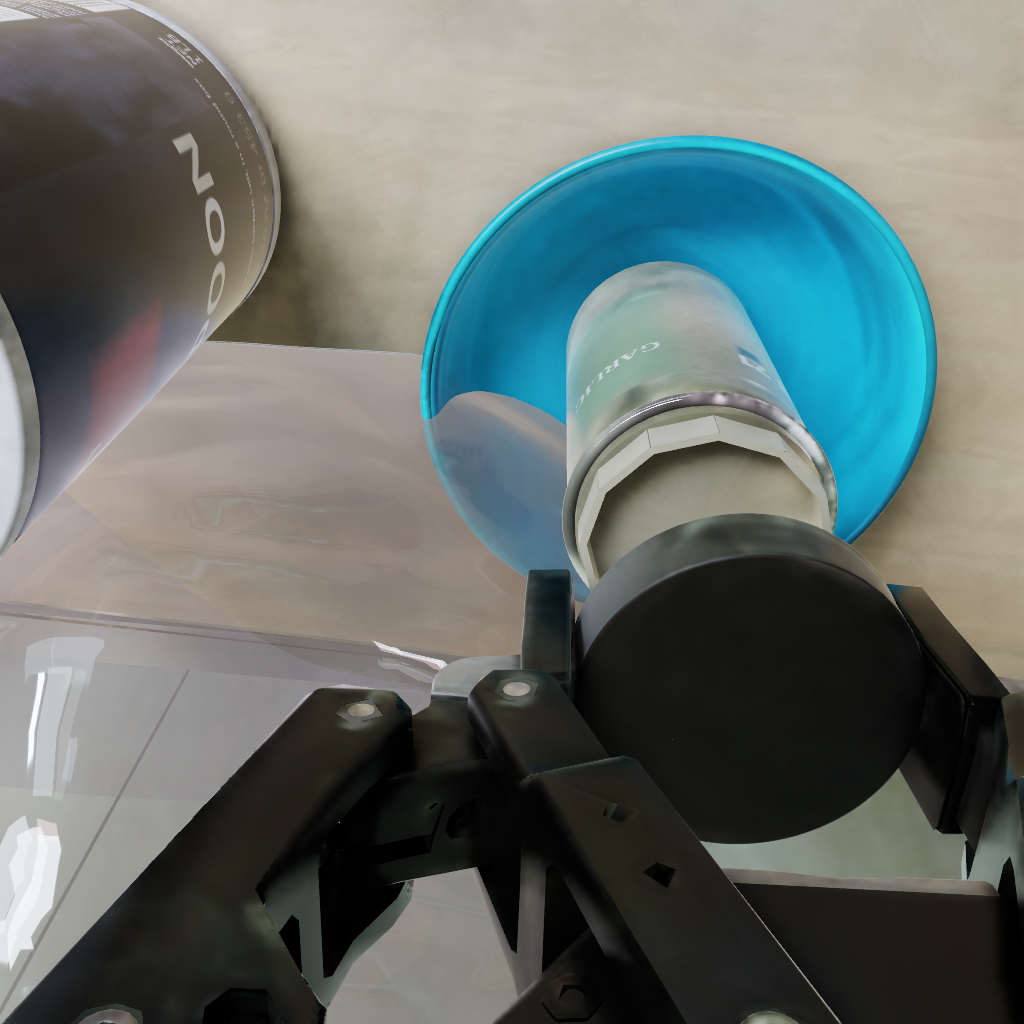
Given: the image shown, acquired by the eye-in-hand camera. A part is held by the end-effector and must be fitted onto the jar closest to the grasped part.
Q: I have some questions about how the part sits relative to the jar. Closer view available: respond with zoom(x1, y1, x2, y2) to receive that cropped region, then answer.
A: zoom(434, 300, 1024, 890)
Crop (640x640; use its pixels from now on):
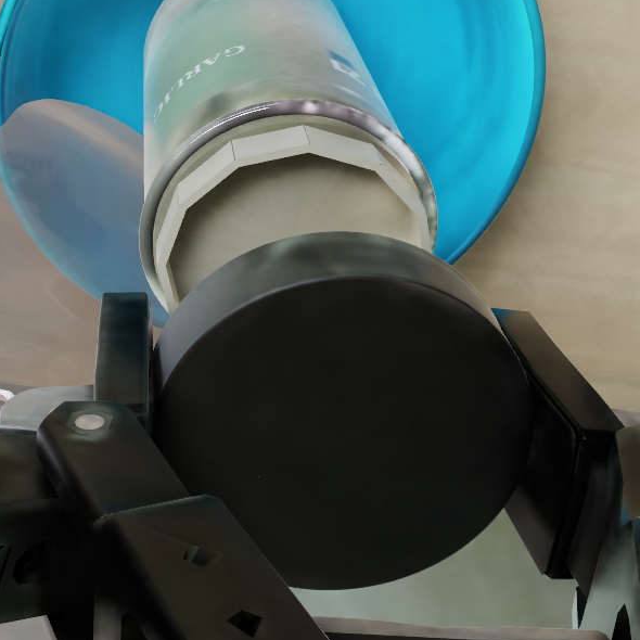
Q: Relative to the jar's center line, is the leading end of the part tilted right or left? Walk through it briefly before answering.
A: Leading end at (324, 392)
10 mm back along its center line: (337, 434)
If it were straight, that would be at (335, 438)
The difference has a component of 2.4 px right
At about 7.71 px/mm, that's 2.4 / 7.71 = 0.3 mm
Its rear end leans asin(0.3 / 10) = 2° that way, so its leading end points left
So: Left
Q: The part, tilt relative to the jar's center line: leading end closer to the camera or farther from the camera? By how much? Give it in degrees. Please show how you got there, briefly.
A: Leading end at (324, 392)
10 mm back along its center line: (337, 434)
If it were straight, that would be at (335, 438)
The difference has a component of 3.9 px closer to the camera
At about 5.94 px/mm, that's 3.9 / 5.94 = 0.7 mm
Its rear end leans asin(0.7 / 10) = 4° that way, so its leading end points farther from the camera
So: Farther, 4°
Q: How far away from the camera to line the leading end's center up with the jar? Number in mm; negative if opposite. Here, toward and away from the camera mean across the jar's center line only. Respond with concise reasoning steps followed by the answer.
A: Leading end at (324, 392), jar at (294, 270)
Gap along the axis ≈ 27.2 mm
Pushed straight on, it lands at (299, 290)
Its miss has a component of 20.6 px farther from the camera
Scale that way ≈ 5.28 px/mm
Offset = 20.6 / 5.28 = 3.9 mm
So: -3.9
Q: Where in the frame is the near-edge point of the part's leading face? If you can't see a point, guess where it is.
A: (285, 236)
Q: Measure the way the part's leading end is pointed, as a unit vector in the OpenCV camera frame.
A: [0.03, -0.41, 0.91]
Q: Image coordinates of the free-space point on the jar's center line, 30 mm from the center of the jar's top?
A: (322, 382)
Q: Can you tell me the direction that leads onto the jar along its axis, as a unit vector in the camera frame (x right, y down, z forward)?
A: [0.04, -0.48, 0.88]
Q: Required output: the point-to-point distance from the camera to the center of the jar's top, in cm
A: 17.9 cm
